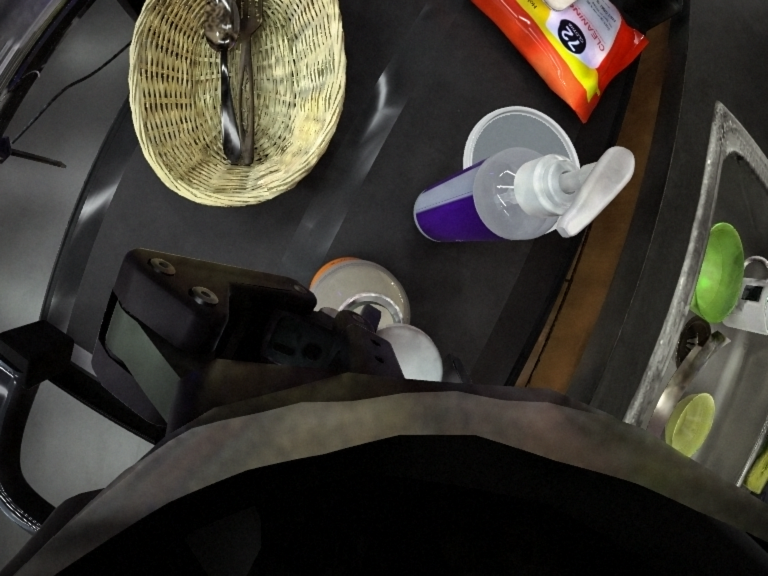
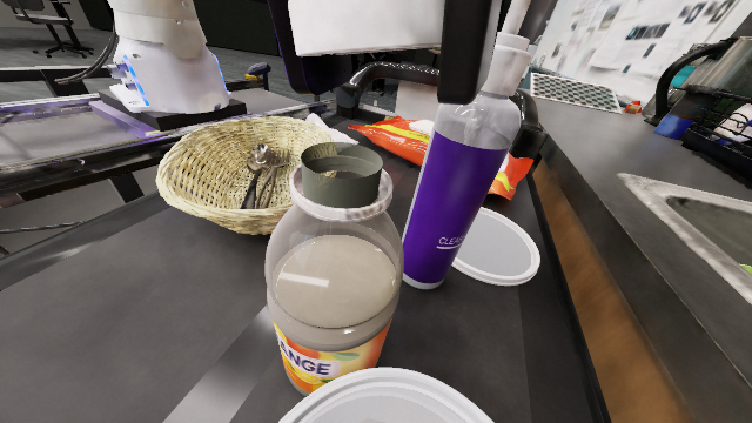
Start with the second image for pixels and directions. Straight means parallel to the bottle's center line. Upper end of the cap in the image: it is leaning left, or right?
left
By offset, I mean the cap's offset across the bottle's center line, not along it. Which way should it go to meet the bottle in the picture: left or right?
Left
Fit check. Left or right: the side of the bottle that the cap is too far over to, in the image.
Right
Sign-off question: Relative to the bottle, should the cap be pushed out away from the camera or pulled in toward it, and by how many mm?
Out away from the camera, 7 mm
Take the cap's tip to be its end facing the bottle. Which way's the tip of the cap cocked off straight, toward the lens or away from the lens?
Toward
